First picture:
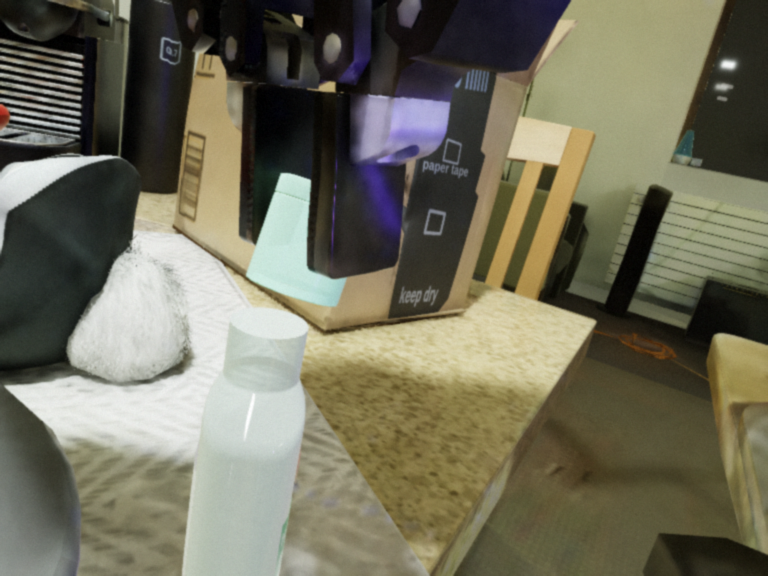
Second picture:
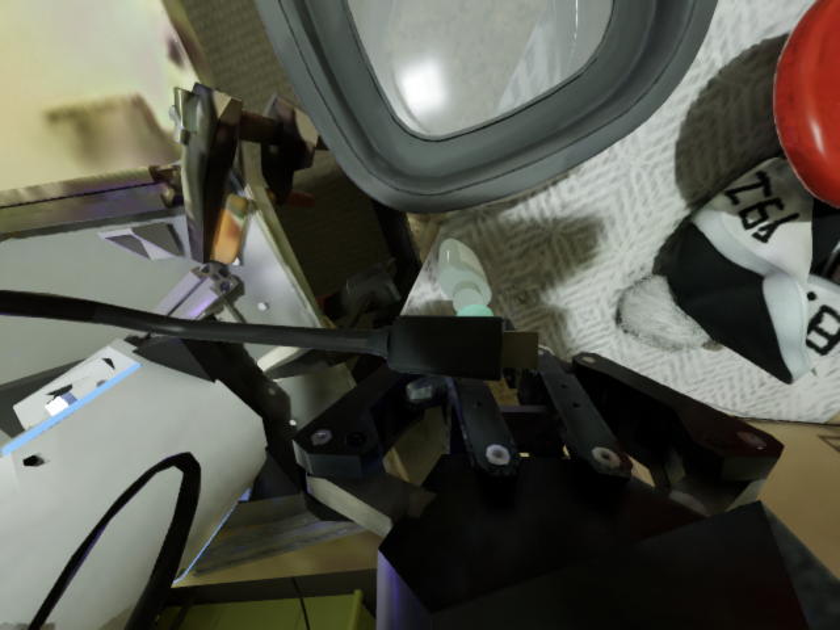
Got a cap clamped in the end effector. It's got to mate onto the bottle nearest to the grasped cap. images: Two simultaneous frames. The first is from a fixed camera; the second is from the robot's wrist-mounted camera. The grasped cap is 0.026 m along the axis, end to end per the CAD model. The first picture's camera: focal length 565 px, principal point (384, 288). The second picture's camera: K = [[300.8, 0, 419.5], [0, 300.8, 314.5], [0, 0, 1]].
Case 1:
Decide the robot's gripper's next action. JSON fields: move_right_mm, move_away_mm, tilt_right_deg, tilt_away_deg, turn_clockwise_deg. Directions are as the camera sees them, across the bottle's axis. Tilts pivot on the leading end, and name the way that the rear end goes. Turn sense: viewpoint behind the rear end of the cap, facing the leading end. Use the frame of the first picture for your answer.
{"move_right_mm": -3.8, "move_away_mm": -7.8, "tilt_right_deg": -10, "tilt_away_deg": -12, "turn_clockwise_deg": 0}
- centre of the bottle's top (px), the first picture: (270, 322)
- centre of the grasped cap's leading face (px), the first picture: (291, 291)
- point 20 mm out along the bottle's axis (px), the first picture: (282, 237)
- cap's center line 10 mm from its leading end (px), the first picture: (305, 251)
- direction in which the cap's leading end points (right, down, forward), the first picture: [-0.34, 0.94, 0.06]
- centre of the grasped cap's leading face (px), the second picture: (474, 318)
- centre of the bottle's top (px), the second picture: (467, 302)
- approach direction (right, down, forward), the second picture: [0.06, -0.45, 0.89]
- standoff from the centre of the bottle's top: 5.4 mm
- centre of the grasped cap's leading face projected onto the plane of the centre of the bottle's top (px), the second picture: (473, 314)
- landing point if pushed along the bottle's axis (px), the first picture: (288, 312)
